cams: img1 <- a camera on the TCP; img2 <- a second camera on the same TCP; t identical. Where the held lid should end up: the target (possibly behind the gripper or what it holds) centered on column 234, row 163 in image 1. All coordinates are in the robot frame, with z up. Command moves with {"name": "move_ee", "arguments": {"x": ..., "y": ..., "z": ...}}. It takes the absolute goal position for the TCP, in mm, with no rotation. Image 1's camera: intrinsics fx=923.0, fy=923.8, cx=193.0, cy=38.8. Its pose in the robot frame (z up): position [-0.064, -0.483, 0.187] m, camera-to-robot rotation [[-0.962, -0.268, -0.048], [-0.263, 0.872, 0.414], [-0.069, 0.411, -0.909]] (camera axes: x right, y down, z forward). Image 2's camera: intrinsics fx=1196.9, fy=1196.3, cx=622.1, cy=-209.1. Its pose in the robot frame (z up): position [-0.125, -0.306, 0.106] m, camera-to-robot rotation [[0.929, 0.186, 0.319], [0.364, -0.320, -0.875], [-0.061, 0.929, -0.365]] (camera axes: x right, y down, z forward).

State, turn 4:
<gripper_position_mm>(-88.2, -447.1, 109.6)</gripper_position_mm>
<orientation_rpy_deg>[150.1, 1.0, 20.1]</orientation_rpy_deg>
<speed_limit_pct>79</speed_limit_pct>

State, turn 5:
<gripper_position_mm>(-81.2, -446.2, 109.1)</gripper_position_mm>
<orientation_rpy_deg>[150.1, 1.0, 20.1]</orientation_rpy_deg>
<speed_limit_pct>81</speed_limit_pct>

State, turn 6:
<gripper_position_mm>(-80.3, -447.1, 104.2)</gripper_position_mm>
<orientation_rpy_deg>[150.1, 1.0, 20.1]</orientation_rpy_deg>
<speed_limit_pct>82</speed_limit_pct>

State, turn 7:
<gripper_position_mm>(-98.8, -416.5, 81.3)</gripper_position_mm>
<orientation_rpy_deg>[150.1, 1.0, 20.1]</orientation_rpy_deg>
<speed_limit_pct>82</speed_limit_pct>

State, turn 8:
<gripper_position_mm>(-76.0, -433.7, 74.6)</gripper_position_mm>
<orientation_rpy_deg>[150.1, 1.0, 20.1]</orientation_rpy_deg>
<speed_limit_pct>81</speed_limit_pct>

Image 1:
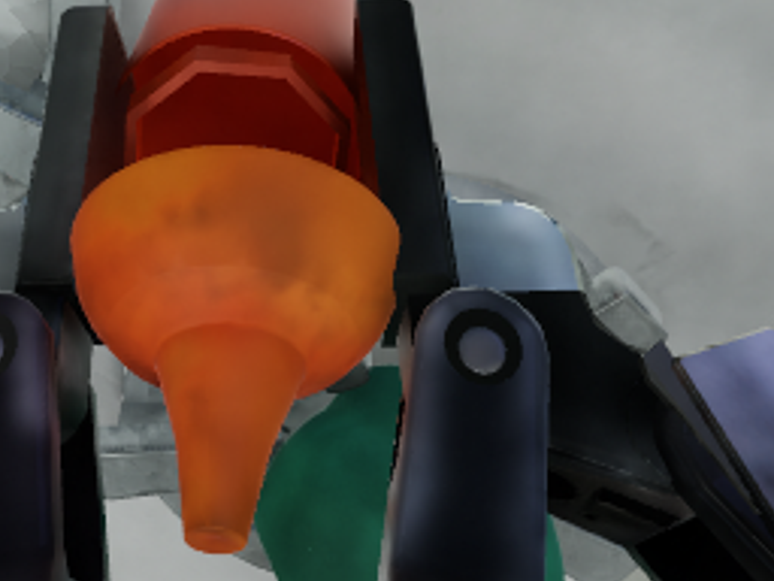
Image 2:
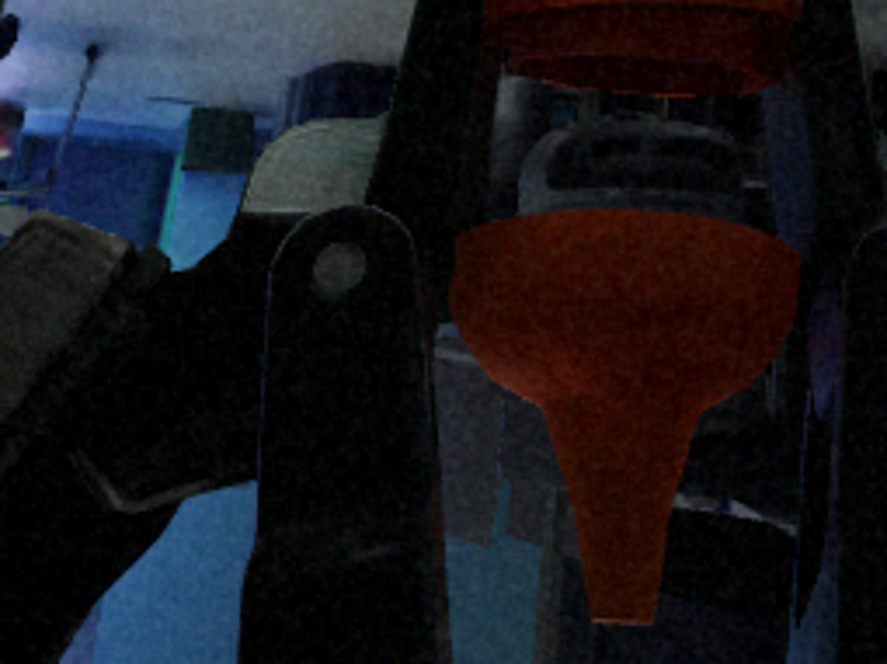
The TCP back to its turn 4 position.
{"name": "move_ee", "arguments": {"x": -88.2, "y": -447.1, "z": 109.6}}
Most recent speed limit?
81%
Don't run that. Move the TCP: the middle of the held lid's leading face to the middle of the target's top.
{"name": "move_ee", "arguments": {"x": -75.4, "y": -433.8, "z": 56.6}}
